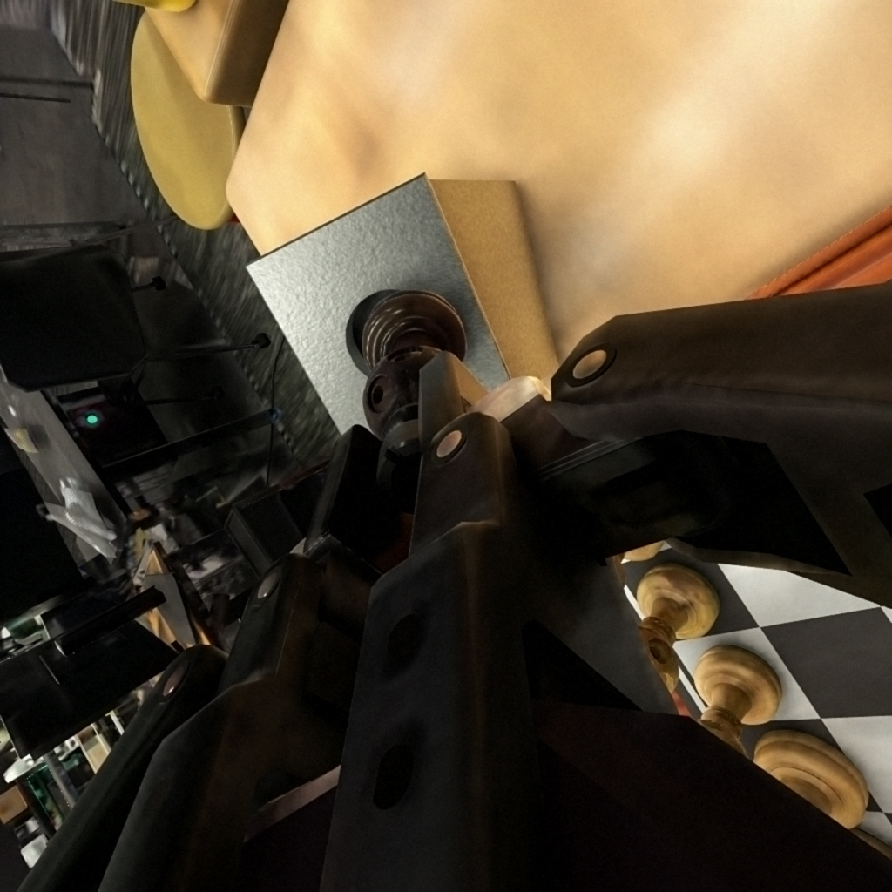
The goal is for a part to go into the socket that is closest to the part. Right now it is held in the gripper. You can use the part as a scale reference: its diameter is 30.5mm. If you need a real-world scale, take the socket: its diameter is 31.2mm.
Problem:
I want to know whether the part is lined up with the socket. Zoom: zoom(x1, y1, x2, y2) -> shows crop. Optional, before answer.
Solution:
zoom(330, 220, 570, 460)
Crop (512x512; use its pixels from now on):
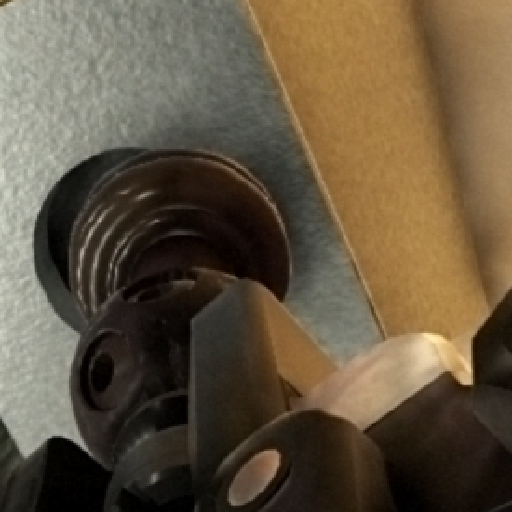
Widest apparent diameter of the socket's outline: 212 px
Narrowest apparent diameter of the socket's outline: 203 px
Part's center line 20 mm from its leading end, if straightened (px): (169, 284)
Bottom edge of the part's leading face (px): (180, 347)

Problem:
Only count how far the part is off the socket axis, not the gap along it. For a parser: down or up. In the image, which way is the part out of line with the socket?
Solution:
up

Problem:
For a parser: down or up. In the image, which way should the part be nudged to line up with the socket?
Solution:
down
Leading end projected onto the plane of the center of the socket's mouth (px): (181, 240)
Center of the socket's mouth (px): (137, 254)

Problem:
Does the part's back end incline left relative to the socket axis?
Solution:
No

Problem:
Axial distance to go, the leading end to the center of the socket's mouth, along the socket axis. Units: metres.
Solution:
Can't tell exactly from nearly end-on: roughly 0.000 to 0.014 m. A look from the side would settle it.
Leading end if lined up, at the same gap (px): (133, 265)
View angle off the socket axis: 13.6°
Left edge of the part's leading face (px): (71, 253)
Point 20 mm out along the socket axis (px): (123, 287)

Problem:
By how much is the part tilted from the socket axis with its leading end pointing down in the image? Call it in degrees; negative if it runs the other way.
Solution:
-6.7

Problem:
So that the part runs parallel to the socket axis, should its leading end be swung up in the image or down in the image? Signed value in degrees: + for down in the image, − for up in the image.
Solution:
6.7
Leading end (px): (178, 250)
